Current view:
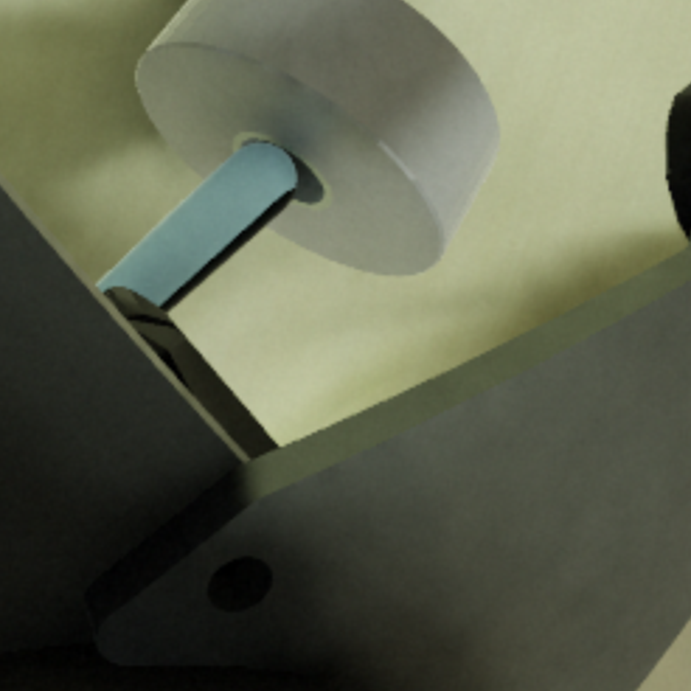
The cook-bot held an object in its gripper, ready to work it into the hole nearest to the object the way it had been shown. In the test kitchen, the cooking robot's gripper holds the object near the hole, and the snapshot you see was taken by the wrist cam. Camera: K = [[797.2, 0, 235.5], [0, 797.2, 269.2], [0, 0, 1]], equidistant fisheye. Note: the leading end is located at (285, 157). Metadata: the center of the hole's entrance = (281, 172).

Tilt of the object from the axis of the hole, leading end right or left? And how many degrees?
Right, 13°
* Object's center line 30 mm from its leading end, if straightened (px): (191, 294)
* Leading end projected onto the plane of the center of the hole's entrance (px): (288, 152)
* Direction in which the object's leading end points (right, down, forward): [0.71, -0.65, 0.27]
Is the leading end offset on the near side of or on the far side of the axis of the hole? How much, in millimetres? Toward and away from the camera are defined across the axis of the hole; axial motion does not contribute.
Near side, 9.7 mm
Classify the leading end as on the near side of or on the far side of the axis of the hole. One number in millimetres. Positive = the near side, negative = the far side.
9.7
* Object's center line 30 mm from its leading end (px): (160, 266)
